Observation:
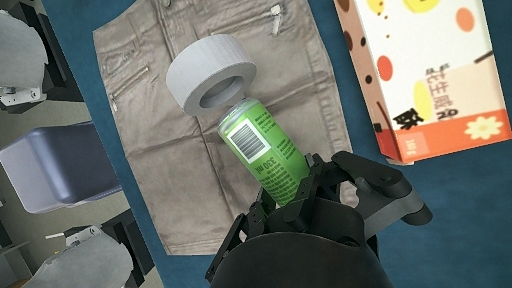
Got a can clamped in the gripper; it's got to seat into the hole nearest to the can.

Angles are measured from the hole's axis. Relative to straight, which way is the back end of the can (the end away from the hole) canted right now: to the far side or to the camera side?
Far side

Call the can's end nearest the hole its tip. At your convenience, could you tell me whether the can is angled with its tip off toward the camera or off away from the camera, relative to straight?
Toward

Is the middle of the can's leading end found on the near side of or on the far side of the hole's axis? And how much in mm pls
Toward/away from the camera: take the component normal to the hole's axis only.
Unclear from this view: somewhere between 11 mm to the near side and 2 mm to the far side. A closer look or another angle would help.

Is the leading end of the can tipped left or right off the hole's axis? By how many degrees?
Left, 7°

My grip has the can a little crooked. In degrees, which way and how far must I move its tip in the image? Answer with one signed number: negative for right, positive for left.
-7°
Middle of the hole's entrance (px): [222, 93]
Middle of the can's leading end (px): [234, 111]
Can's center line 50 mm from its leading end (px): [263, 146]
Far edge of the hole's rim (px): [227, 100]
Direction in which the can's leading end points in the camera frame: [-0.64, -0.77, -0.05]
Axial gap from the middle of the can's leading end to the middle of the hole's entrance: 26 mm
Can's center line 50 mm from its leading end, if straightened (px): [258, 149]
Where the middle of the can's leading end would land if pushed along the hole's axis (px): [220, 91]
